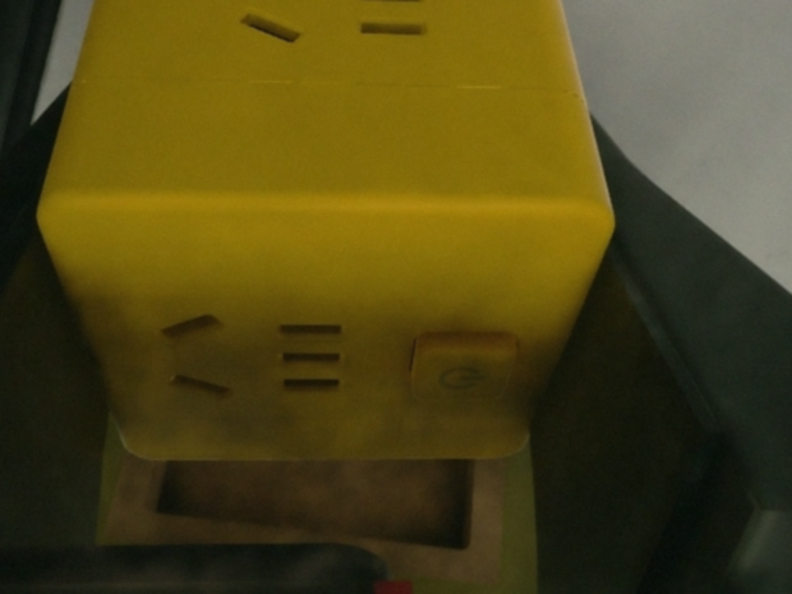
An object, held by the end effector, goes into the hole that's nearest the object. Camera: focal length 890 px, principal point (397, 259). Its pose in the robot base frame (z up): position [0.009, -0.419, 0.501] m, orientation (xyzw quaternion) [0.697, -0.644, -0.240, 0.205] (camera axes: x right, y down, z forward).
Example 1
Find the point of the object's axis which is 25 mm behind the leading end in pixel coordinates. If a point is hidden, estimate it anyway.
(331, 209)

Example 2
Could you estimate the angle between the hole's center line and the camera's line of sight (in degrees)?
22

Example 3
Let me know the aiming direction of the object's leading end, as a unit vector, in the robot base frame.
[-0.96, 0.03, -0.26]

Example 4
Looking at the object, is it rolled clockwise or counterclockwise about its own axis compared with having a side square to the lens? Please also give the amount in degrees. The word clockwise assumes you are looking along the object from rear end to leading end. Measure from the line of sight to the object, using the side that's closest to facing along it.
0 degrees

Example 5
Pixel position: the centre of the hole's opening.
(328, 381)

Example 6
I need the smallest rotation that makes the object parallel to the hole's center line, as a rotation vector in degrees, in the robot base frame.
[0, -8, -1]

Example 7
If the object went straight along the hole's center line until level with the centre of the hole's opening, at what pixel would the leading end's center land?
(328, 383)

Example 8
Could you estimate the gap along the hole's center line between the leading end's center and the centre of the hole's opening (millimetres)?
35.8

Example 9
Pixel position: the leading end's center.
(329, 304)

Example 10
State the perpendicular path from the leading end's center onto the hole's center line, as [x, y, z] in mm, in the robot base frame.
[0.1, -0.1, -0.3]

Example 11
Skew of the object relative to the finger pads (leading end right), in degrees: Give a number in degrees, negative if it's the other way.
0

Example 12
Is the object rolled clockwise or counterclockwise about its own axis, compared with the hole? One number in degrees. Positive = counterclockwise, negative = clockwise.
8

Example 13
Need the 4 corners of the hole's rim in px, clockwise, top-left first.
(209, 238), (486, 272), (469, 550), (142, 511)

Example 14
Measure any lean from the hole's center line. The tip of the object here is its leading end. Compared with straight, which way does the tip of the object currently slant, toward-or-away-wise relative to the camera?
Toward the camera

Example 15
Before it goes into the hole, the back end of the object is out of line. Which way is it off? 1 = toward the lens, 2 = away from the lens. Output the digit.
2
